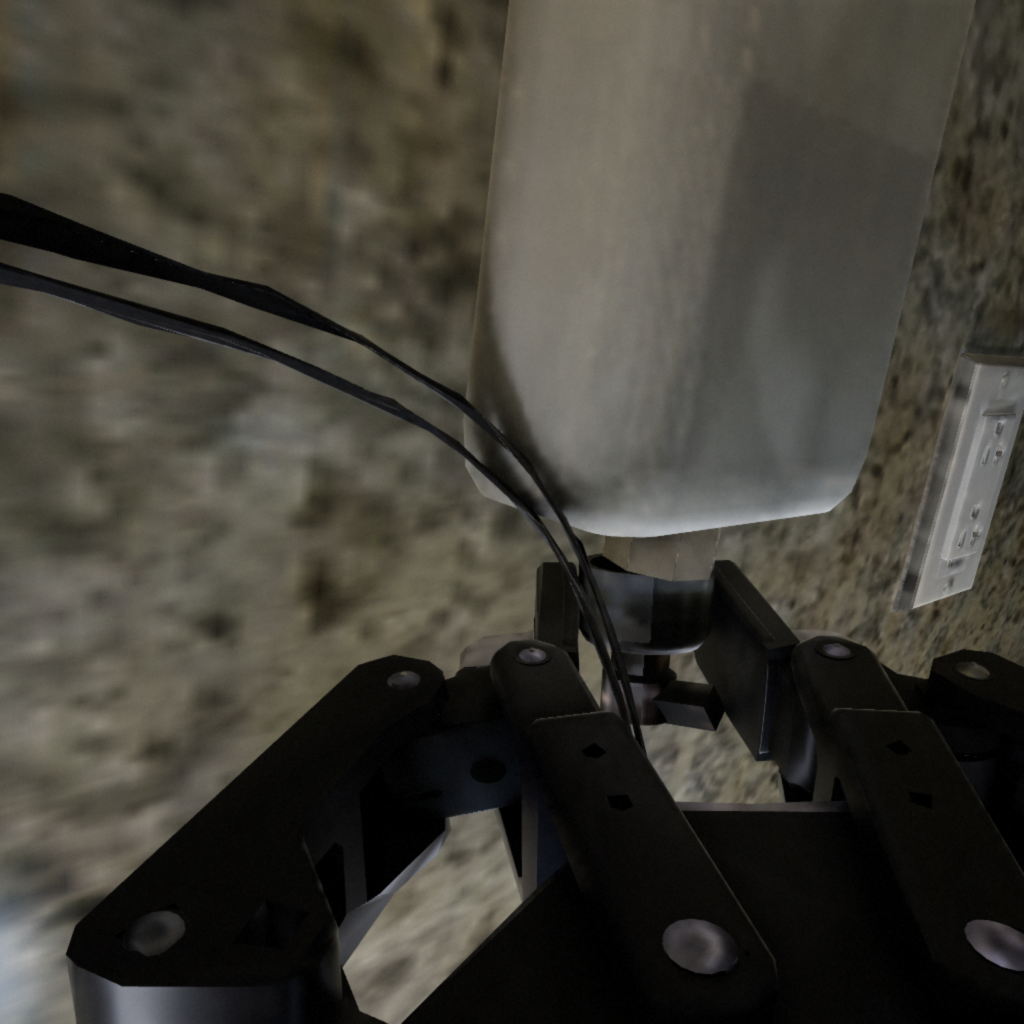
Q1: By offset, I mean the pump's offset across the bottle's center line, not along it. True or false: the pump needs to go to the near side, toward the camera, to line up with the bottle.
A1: True
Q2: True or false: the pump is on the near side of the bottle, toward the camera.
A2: False
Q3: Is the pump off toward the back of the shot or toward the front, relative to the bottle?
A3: Toward the back
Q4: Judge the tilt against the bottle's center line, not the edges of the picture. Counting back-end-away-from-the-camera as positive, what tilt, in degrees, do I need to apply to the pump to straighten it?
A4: 5 degrees
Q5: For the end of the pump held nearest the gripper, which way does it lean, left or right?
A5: right
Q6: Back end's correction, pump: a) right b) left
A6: b
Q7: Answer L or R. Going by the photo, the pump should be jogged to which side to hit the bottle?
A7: R
